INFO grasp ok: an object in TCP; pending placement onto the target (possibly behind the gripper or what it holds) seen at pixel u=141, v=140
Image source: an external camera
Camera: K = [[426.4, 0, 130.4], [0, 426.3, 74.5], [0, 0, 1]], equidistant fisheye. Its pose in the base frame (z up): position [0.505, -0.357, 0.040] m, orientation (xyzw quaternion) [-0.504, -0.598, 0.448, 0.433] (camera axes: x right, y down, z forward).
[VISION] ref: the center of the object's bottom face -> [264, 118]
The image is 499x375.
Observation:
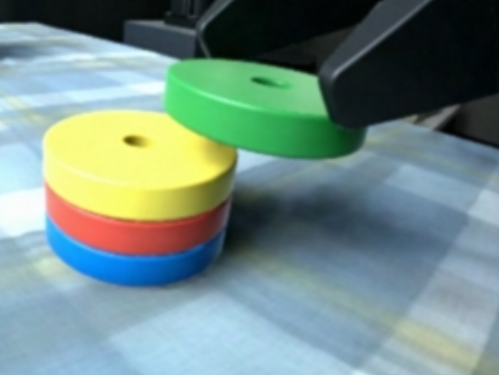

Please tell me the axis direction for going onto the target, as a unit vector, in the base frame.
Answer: [0.00, 0.00, -1.00]
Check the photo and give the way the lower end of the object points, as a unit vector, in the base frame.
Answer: [0.01, -0.05, -1.00]
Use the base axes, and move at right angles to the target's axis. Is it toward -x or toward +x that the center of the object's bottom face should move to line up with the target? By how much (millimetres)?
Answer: -x, 4.2 mm
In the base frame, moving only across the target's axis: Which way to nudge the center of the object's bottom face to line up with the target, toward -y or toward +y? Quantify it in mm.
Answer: -y, 25.3 mm
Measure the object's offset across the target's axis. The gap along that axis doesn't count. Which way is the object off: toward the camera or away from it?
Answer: Toward the camera, 2.1 mm.
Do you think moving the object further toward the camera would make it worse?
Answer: Yes
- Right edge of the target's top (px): [239, 151]
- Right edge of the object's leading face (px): [358, 132]
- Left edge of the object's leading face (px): [162, 102]
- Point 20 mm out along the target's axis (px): [148, 50]
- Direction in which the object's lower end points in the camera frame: [-0.11, 0.97, 0.22]
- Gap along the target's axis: 8.8 mm
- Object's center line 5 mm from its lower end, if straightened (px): [267, 95]
